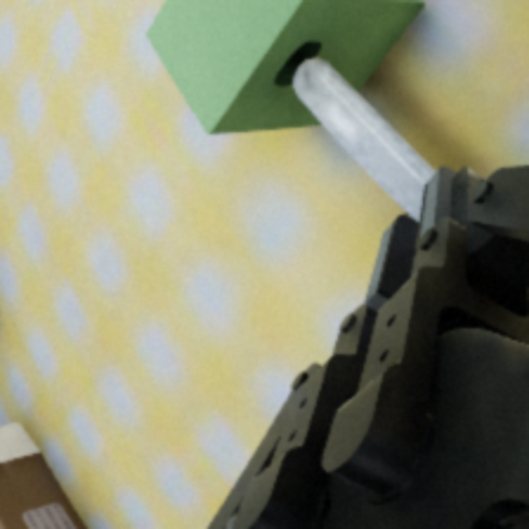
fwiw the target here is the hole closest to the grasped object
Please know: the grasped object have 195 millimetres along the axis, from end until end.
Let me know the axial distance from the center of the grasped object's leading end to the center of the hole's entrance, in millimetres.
1 mm
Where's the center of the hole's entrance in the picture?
(297, 64)
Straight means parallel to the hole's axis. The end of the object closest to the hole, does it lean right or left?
It leans left.
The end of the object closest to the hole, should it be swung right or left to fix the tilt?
It should be swung right.
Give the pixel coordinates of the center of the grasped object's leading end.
(300, 65)
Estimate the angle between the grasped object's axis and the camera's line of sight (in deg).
65°
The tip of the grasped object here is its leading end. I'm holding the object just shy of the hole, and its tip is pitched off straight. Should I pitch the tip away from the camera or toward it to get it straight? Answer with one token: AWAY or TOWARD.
AWAY
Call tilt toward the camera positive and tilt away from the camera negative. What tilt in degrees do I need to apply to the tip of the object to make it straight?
-3°
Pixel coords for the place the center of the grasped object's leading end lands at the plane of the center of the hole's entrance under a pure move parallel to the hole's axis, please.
(299, 63)
